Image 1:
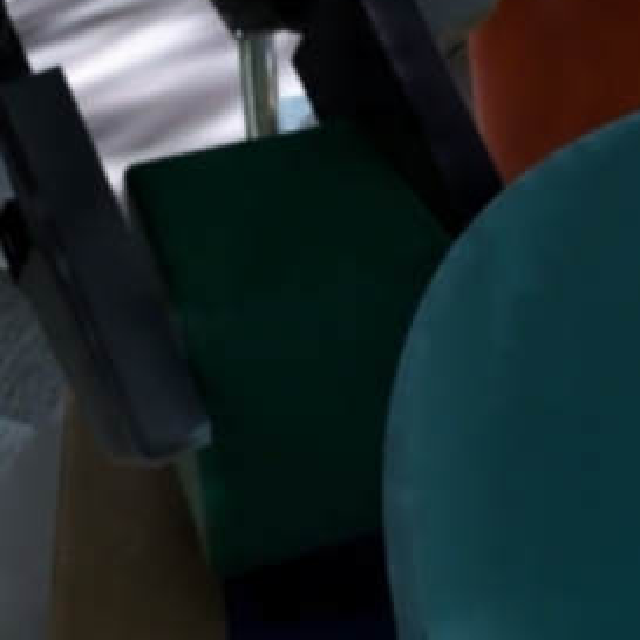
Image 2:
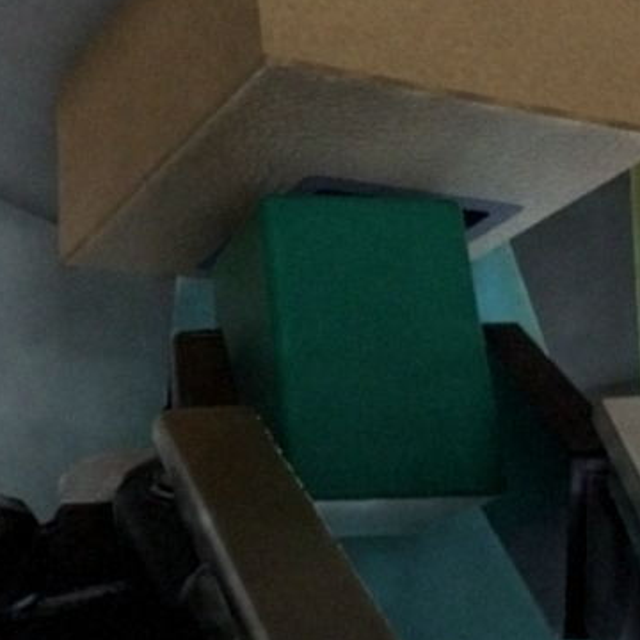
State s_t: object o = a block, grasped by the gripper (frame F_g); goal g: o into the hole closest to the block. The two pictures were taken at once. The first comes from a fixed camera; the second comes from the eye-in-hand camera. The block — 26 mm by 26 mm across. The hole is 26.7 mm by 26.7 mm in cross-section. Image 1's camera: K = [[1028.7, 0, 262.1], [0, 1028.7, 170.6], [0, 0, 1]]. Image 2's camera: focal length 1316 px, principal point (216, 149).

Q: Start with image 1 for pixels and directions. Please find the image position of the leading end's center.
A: (291, 458)
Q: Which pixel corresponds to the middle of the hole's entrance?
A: (365, 502)
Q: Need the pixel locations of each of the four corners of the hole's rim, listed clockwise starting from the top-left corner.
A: (237, 429), (451, 402), (519, 591), (259, 626)
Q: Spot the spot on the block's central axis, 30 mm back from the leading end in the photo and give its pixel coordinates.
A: (280, 251)
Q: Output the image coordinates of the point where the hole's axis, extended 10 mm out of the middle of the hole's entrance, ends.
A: (364, 440)
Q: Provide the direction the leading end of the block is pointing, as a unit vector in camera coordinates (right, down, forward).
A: [0.05, 0.84, 0.54]
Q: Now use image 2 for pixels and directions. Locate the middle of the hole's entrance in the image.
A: (355, 238)
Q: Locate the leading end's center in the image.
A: (330, 233)
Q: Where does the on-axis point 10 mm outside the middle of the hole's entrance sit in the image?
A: (363, 309)
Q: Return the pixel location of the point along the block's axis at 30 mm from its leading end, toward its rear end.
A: (357, 467)
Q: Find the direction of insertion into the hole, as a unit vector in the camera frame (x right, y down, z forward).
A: [-0.07, -0.90, 0.43]
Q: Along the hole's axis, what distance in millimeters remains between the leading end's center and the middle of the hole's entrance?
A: 2 mm
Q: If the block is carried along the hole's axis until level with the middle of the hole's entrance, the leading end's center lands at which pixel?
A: (328, 216)
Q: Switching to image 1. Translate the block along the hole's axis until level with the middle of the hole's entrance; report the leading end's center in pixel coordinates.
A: (292, 472)
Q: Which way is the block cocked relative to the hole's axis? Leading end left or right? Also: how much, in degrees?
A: left, 1°
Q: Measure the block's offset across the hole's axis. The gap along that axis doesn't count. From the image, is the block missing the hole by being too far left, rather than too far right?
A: Yes
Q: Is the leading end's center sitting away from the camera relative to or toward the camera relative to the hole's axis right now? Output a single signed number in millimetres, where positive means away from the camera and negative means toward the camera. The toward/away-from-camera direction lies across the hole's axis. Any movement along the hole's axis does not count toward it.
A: 5
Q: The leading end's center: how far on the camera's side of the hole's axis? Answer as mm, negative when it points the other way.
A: -5
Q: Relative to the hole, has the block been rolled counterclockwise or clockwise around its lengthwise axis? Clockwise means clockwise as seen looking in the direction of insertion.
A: counterclockwise
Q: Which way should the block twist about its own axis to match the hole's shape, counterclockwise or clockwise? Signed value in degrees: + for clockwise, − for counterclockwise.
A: 12
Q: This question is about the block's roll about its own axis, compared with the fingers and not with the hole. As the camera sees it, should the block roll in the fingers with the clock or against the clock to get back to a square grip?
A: against the clock
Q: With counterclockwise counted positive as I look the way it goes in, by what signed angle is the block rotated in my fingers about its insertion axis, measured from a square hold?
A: -10°
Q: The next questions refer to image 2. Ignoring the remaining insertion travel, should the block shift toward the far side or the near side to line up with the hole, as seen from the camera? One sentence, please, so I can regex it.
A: It should shift toward the far side.
